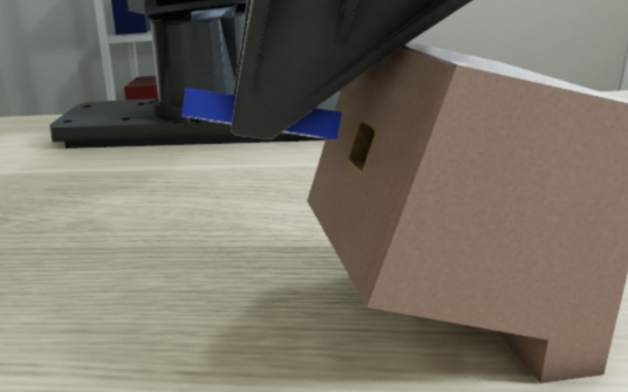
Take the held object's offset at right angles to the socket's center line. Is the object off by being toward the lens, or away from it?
Away from the lens, 5.3 mm.
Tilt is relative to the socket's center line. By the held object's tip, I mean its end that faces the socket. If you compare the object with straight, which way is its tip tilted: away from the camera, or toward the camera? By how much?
Toward the camera, 4.7 degrees
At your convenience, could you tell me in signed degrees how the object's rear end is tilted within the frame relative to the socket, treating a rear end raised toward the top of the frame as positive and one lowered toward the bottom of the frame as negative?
-3.0°
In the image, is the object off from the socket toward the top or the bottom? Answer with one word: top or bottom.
top
